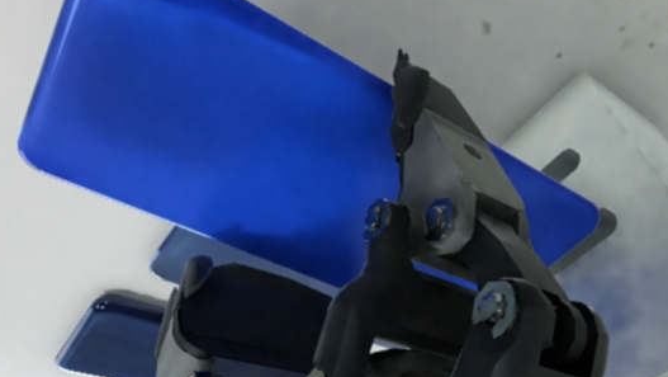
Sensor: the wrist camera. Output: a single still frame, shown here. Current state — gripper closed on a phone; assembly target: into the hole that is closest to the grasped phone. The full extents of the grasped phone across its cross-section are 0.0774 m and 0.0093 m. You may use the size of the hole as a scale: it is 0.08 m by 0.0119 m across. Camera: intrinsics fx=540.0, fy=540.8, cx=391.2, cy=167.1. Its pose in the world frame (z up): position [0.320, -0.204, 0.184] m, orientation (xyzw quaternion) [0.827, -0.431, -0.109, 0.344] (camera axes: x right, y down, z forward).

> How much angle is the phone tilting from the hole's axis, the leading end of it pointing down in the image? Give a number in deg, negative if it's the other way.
1

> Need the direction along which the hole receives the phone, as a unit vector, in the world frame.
[0.00, -1.00, 0.00]

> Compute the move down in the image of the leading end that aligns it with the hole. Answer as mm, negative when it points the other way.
-0.3

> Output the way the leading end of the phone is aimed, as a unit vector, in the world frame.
[0.04, -1.00, 0.09]

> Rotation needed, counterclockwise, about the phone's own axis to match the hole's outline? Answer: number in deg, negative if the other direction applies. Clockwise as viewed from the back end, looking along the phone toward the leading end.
0

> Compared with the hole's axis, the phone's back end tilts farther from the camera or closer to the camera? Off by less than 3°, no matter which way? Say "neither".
Farther

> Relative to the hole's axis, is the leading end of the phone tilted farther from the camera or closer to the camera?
Closer

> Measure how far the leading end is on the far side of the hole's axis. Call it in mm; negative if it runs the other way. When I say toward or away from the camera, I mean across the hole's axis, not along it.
-3.8

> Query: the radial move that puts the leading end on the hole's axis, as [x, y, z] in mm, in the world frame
[-2.2, 0.0, -3.2]

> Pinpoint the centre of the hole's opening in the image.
x=529, y=277

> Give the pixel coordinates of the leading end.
x=529, y=278

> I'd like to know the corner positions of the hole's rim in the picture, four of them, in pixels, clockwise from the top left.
x=455, y=318, x=607, y=201, x=622, y=226, x=461, y=344

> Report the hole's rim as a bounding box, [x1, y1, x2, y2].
[455, 201, 622, 344]

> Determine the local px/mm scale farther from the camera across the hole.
2.0

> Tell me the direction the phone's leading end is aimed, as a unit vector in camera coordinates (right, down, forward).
[0.82, 0.42, 0.39]

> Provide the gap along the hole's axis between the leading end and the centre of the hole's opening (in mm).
3.5 mm

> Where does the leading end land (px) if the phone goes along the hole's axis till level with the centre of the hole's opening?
x=535, y=281

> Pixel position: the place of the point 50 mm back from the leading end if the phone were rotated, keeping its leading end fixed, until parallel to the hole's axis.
x=425, y=233
